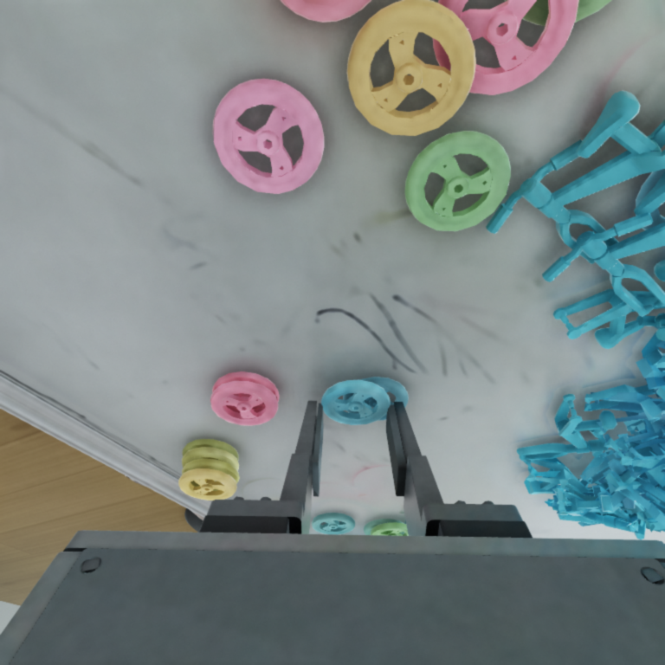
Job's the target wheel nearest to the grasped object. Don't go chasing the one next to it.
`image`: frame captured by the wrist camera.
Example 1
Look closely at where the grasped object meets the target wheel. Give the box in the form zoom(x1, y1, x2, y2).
zoom(240, 280, 450, 490)
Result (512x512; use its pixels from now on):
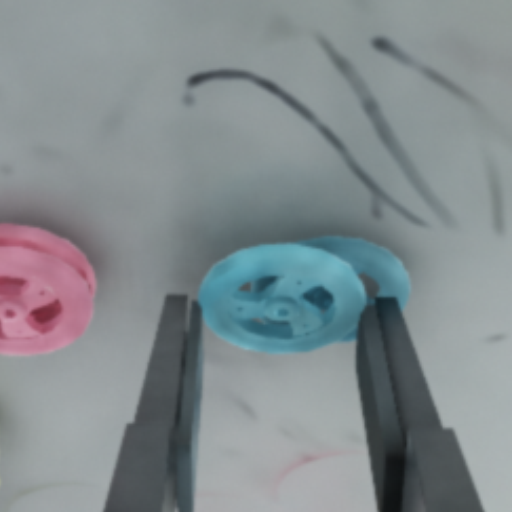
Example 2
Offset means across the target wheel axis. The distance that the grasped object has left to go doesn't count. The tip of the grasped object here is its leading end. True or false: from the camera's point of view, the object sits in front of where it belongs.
True
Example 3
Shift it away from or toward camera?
Away
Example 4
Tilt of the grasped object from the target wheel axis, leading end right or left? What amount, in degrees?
1° right
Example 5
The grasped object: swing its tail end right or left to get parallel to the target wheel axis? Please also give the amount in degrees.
1° right
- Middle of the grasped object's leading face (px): (281, 290)
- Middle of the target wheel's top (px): (330, 303)
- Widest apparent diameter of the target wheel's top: 156 px
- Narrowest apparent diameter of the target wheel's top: 93 px
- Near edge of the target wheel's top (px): (328, 253)
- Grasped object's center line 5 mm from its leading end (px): (282, 312)
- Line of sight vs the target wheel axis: 54°
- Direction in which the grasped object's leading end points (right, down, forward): [0.03, -0.71, 0.70]
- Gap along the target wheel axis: 2 mm
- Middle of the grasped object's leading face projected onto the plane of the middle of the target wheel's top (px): (281, 281)
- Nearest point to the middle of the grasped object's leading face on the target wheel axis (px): (331, 312)
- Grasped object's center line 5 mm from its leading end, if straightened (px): (282, 312)
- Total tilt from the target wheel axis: 2°
